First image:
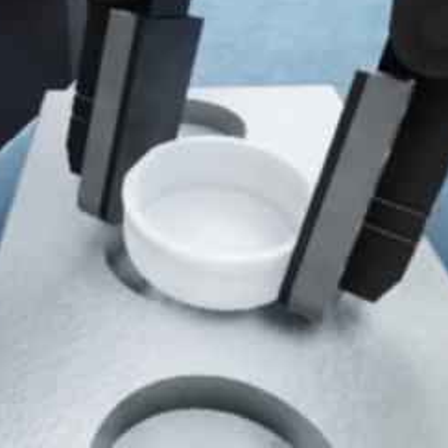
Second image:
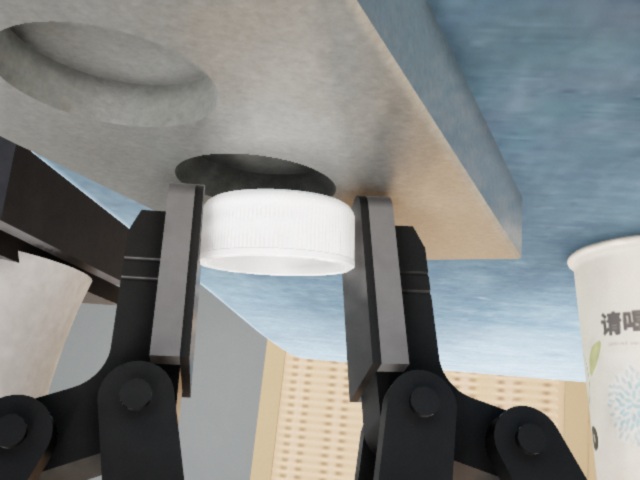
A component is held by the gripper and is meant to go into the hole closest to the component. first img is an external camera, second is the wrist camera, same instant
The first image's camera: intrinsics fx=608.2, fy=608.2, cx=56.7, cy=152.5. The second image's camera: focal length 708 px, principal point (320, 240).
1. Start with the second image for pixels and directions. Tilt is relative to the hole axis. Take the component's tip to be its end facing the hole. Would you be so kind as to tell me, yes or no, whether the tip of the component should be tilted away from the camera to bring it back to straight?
Yes

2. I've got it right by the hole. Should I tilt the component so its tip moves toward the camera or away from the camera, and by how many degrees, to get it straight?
Tip away from the camera, 4°

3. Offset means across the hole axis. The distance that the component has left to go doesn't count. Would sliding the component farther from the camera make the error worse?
Yes

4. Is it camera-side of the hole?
No.

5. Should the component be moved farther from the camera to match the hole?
No

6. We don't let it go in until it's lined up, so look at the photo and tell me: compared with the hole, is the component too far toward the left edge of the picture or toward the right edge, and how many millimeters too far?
Toward the right edge, 5 mm

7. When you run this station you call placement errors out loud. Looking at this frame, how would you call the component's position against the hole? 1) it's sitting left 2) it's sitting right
2

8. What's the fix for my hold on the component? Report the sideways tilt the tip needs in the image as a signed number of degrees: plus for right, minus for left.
3°
